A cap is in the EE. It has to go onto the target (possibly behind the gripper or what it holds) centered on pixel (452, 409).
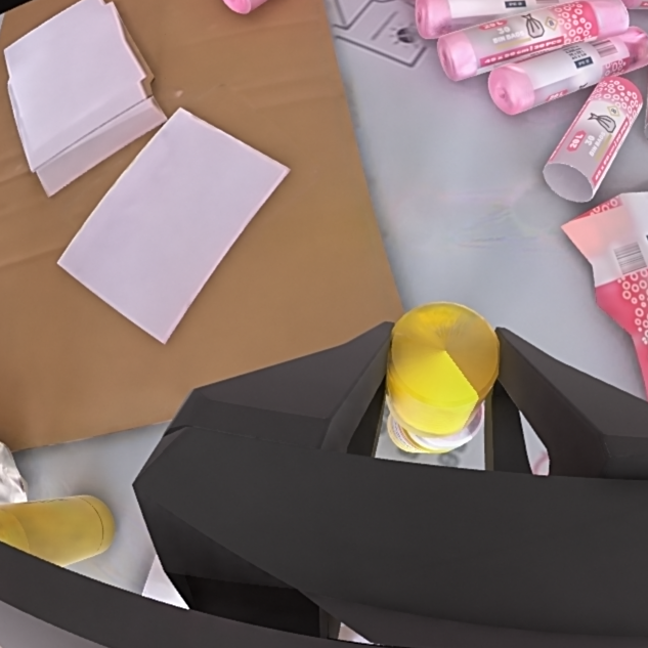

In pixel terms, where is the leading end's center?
(433, 392)
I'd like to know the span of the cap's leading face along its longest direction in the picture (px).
95
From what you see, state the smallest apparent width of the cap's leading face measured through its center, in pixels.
88
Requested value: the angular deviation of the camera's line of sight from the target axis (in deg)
11
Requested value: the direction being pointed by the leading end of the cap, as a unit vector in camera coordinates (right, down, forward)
[-0.10, 0.47, 0.88]
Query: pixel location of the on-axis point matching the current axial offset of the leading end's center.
(455, 407)
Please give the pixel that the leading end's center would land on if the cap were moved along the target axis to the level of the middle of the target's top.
(430, 394)
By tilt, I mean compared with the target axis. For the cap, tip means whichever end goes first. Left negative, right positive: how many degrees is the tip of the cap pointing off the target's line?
3°
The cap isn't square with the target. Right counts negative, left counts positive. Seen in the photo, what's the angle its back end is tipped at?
3°
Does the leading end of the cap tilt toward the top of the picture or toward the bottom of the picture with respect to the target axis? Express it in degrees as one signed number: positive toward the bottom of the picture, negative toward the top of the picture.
12
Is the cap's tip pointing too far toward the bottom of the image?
Yes
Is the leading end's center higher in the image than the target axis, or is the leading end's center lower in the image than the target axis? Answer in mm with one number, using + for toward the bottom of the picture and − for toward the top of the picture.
-4.0
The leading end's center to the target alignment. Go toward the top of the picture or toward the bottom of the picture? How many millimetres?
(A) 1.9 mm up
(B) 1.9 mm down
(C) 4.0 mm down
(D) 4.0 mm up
C
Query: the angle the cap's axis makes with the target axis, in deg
13
